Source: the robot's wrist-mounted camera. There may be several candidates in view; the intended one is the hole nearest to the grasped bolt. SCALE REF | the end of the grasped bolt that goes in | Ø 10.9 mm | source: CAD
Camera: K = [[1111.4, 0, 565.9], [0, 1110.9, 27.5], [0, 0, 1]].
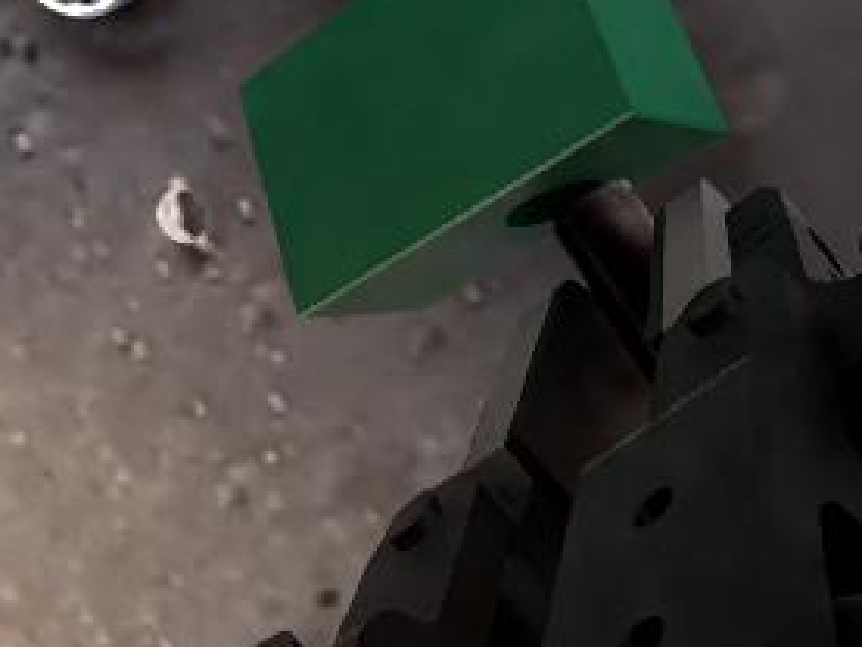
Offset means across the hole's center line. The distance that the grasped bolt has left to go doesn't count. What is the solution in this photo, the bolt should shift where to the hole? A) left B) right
A
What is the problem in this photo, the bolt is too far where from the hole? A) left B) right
B
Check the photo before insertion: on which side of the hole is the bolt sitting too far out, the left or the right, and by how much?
The right, 3.9 mm
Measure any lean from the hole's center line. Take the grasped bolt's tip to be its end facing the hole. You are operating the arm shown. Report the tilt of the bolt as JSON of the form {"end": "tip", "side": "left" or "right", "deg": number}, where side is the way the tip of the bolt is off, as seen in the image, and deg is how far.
{"end": "tip", "side": "left", "deg": 12}
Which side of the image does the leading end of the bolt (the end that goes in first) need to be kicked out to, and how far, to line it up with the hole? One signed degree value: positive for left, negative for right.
-12°
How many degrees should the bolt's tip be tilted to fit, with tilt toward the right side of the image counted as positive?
12°
